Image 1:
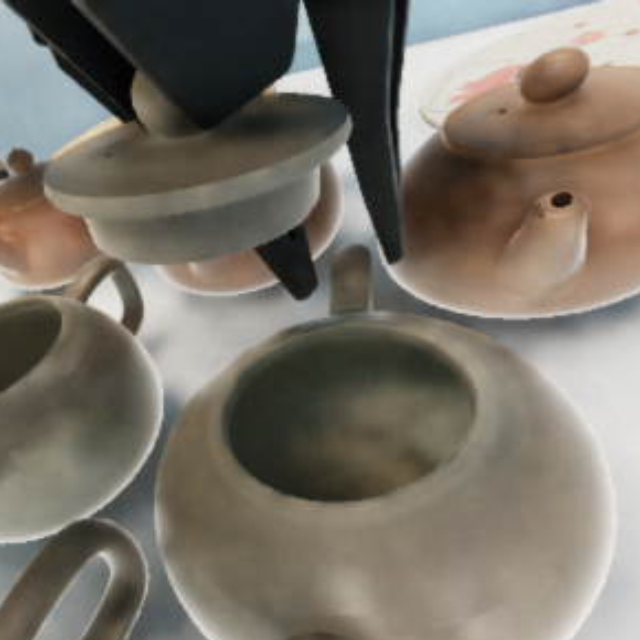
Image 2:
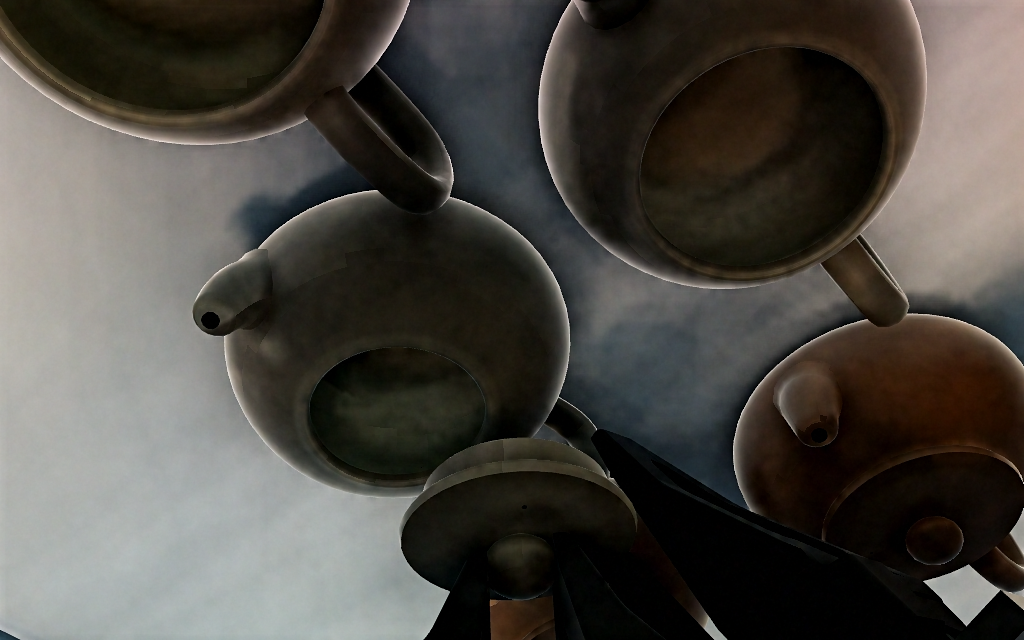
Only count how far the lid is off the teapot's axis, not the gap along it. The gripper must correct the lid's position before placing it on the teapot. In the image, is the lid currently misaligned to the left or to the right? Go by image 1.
To the left

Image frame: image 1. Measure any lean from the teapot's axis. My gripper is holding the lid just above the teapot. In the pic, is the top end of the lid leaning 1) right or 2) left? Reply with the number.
1

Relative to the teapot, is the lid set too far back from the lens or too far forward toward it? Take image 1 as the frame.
Too far back from the lens, 20.1 mm.

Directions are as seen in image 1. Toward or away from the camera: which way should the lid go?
Toward the camera

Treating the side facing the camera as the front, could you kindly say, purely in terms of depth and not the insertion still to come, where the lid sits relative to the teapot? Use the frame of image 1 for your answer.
Behind it

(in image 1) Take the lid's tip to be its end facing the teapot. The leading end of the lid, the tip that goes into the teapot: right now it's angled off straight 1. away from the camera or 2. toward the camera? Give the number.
2

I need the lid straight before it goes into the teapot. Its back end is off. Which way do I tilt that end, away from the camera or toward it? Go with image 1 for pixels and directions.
Toward the camera.

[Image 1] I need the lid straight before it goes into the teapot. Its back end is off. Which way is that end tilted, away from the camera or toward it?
Away from the camera.
